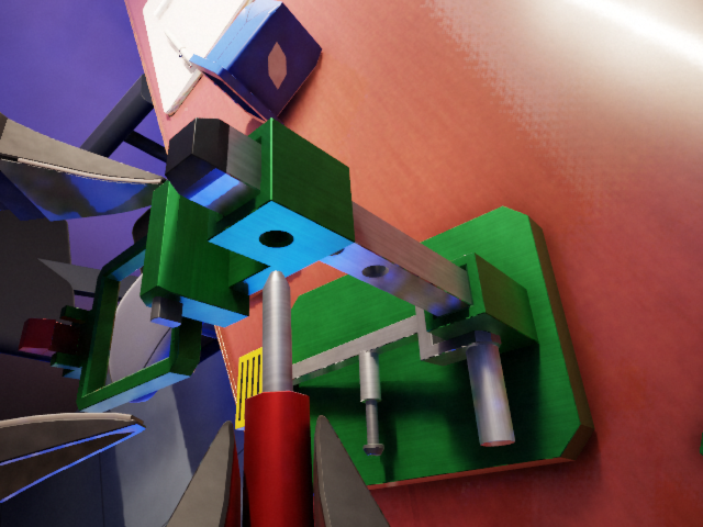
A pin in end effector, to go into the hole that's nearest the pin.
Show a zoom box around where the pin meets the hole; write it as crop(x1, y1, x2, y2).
crop(170, 160, 430, 420)
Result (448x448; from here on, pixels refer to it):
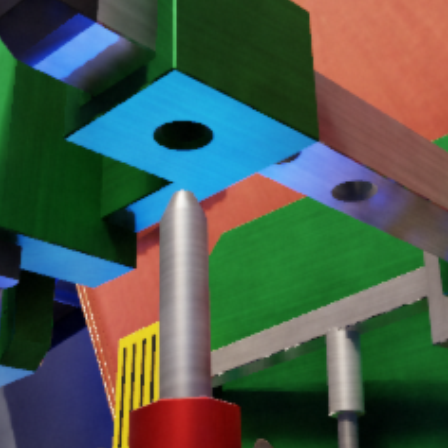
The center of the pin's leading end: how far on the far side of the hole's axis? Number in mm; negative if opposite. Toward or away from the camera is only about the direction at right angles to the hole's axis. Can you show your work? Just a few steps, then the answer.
Leading end at (183, 194), hole at (183, 134)
Gap along the axis ≈ 13.3 mm
Pushed straight in, it lands at (183, 106)
Its miss has a component of 28.0 px to the near side
Scale that way ≈ 3.73 px/mm
Offset = 28.0 / 3.73 = 7.5 mm
So: -7.5
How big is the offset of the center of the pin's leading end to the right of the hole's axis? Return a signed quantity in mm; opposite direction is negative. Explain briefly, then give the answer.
Leading end at (183, 194), hole at (183, 134)
Gap along the axis ≈ 13.3 mm
Pushed straight in, it lands at (183, 106)
Its miss has a component of 0.1 px left
Scale that way ≈ 7.28 px/mm
Offset = 0.1 / 7.28 = 0.0 mm
So: 0.0
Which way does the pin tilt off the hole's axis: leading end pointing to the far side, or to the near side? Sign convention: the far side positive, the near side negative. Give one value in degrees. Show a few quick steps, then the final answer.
If it were straight, the pin would be seen about 63° from end-on
It's seen about 59° from end-on
Its rear end leans 63 - 59 = 4° to the near side, so its leading end points to the far side
So: 4
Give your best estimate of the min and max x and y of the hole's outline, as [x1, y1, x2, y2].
[159, 122, 207, 146]
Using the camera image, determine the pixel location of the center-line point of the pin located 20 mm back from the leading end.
(184, 339)
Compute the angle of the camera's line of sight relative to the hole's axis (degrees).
60 deg
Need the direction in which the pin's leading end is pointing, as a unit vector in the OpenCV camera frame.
[-0.08, -0.84, 0.53]
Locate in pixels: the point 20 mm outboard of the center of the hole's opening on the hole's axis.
(184, 264)
